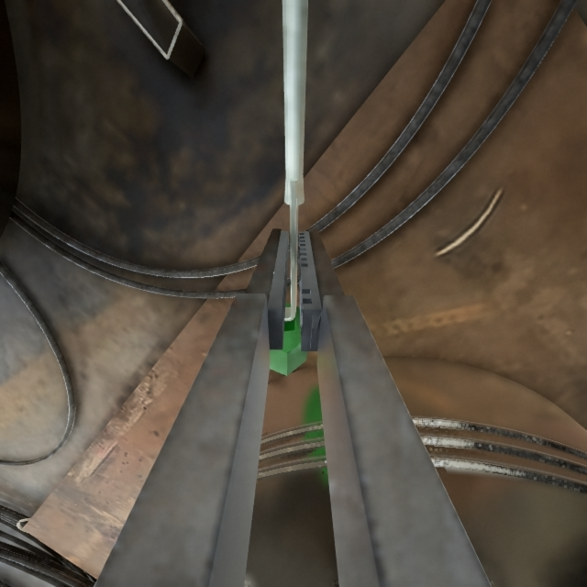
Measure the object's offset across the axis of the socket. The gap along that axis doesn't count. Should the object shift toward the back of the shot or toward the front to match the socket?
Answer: Toward the back
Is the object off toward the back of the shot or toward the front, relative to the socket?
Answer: Toward the front
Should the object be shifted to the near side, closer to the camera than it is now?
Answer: No
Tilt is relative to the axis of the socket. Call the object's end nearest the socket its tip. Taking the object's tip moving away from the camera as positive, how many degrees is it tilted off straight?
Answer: -8.2°
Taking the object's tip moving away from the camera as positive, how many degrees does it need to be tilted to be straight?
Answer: 8.2°
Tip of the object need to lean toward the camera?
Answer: No
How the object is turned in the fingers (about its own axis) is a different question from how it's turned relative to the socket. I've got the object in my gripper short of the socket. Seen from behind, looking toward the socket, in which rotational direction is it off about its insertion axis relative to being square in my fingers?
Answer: Clockwise
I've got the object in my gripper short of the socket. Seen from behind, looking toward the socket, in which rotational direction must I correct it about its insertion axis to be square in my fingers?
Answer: Counter-clockwise
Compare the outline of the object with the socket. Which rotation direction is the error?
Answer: Clockwise
